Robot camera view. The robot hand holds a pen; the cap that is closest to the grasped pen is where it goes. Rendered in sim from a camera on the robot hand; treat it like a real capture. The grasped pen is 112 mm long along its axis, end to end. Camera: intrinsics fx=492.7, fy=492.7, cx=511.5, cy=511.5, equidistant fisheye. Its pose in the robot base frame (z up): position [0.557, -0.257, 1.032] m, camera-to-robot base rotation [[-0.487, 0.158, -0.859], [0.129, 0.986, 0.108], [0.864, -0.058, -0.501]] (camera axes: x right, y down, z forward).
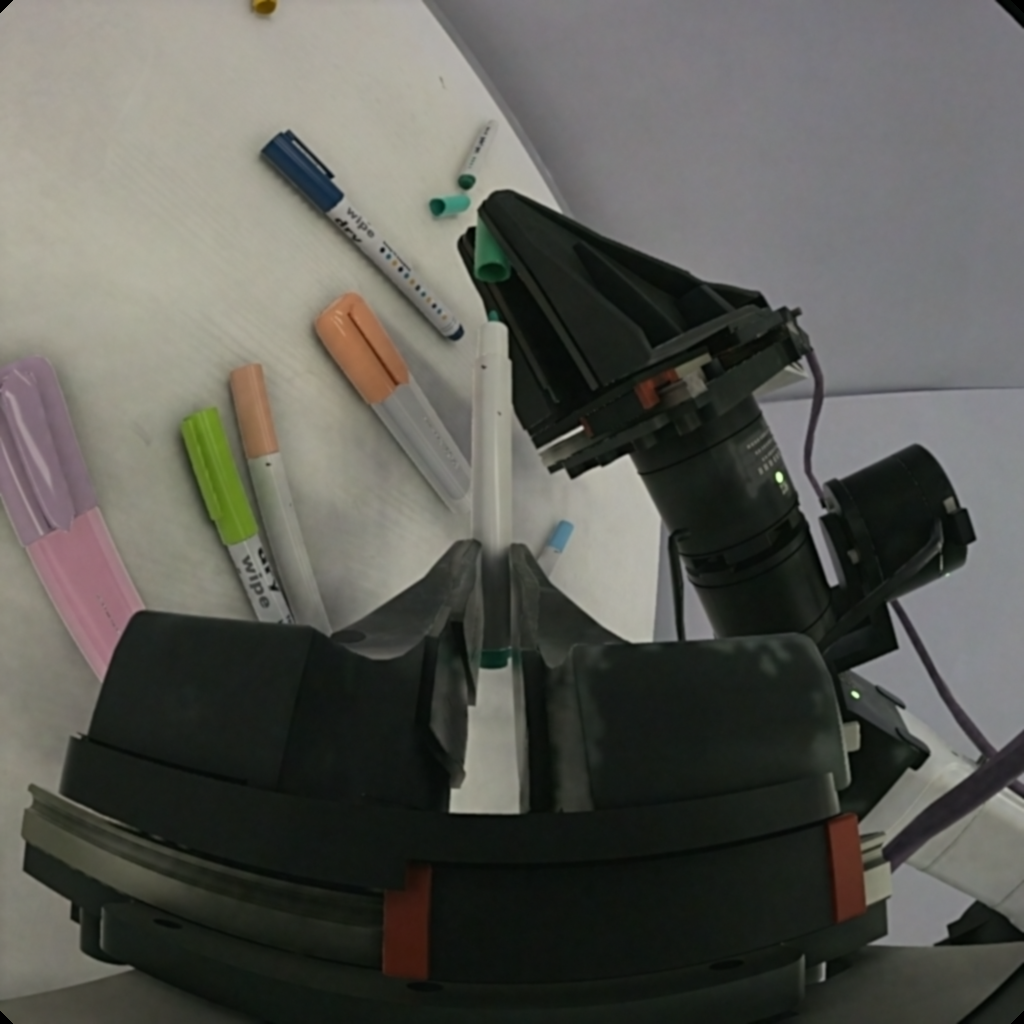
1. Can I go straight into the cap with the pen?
No. Swing the pen's tail end 5° nearer to the camera, pivoting on its leading end. Shift the pen 3.3 mm nearer to the camera. Then guide it straight in.
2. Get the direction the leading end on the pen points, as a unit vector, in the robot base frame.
[-0.25, -0.97, 0.00]
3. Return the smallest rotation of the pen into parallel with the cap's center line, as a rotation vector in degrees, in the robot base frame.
[3, -1, -4]
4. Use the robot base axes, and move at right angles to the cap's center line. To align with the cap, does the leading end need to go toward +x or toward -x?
+x
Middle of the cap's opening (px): (492, 272)
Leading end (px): (493, 311)
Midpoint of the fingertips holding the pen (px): (489, 540)
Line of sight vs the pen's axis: 60°
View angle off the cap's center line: 51°
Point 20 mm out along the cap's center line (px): (491, 319)
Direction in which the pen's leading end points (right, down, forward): [0.00, -0.99, 0.11]
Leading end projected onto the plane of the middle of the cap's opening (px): (493, 278)
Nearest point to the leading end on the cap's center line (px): (492, 305)
